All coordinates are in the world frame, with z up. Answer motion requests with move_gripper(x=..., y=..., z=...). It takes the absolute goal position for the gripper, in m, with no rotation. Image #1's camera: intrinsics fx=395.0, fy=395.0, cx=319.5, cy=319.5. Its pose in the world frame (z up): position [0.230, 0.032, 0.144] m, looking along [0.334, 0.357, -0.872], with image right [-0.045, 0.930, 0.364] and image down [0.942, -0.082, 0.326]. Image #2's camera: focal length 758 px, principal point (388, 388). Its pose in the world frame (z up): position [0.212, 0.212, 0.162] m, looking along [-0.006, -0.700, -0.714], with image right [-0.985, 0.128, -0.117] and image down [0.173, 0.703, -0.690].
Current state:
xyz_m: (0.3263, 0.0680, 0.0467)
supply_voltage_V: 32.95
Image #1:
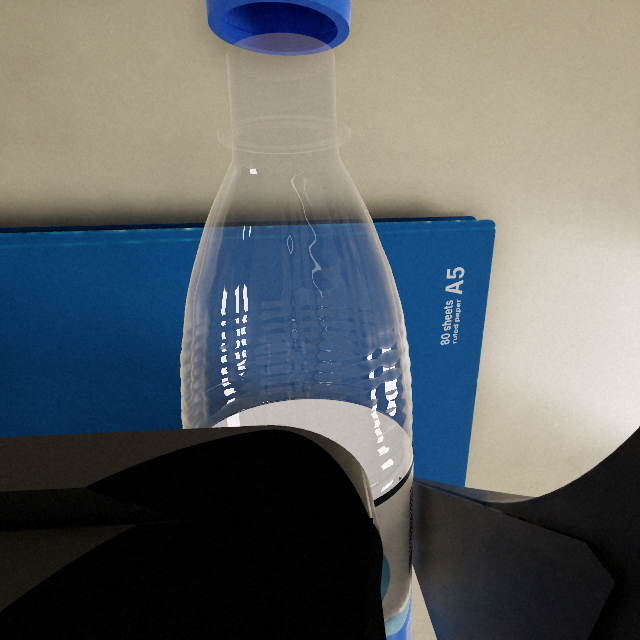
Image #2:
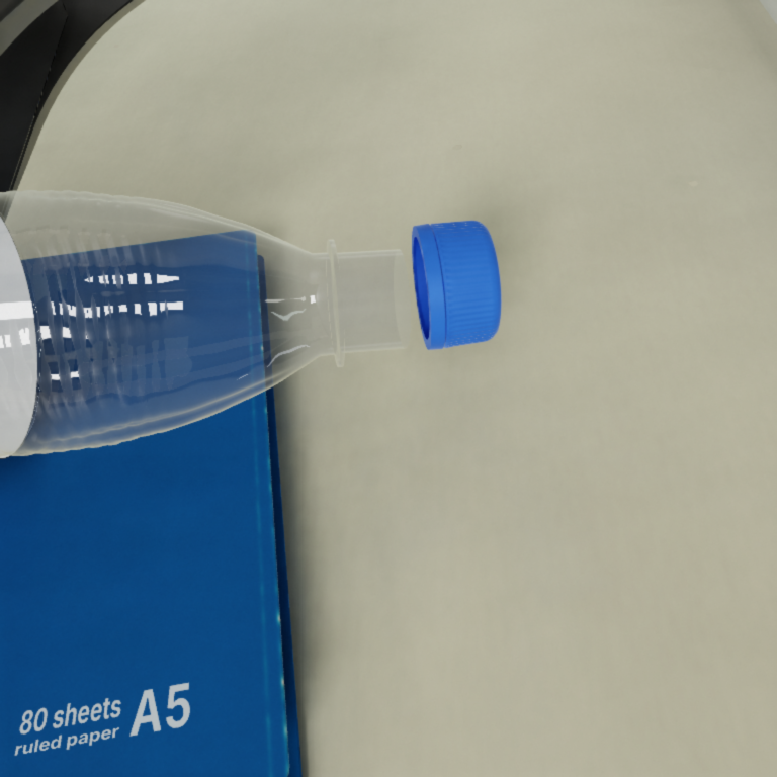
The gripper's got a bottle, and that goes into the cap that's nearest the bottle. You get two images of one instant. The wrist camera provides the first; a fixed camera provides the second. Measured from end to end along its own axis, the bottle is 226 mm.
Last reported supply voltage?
32.95 V
